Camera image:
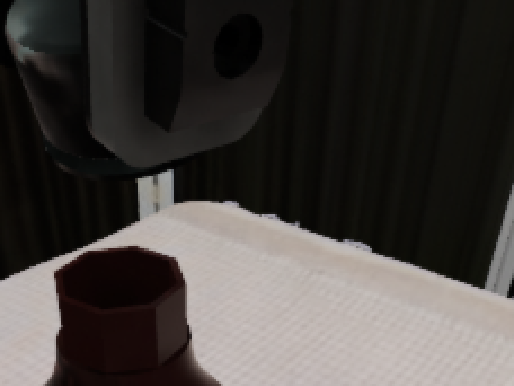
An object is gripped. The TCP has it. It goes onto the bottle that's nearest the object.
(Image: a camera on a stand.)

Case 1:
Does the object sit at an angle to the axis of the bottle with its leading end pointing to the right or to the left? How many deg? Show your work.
Leading end at (142, 114)
10 mm back along its center line: (124, 48)
If it were straight, that would be at (138, 40)
The difference has a component of 14.7 px to the left
At about 7.38 px/mm, that's 14.7 / 7.38 = 2.0 mm
Its back end leans asin(2.0 / 10) = 12° that way, so its leading end points to the right
Answer: Right, 12 degrees
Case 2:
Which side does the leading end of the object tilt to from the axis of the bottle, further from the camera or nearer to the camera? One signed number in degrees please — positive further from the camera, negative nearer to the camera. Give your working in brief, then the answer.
If it were straight, the object would be seen about 71° from end-on
It's seen about 59° from end-on
Its back end leans 71 - 59 = 12° nearer to the camera, so its leading end points further from the camera
Answer: 12
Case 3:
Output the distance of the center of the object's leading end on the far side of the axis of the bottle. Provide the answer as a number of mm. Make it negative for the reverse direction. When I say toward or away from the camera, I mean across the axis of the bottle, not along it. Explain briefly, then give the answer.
Leading end at (142, 114), bottle at (119, 276)
Gap along the axis ≈ 29.8 mm
Pushed straight on, it lands at (151, 291)
Its miss has a component of 16.9 px nearer to the camera
Scale that way ≈ 3.03 px/mm
Offset = 16.9 / 3.03 = 5.6 mm
Answer: -5.6
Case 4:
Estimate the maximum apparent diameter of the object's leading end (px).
205 px
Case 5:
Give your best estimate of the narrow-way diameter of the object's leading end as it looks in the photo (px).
114 px
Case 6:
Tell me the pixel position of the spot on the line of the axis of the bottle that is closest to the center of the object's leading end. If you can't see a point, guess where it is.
(105, 102)
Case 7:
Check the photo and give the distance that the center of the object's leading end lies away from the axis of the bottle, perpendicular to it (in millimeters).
7.7 mm
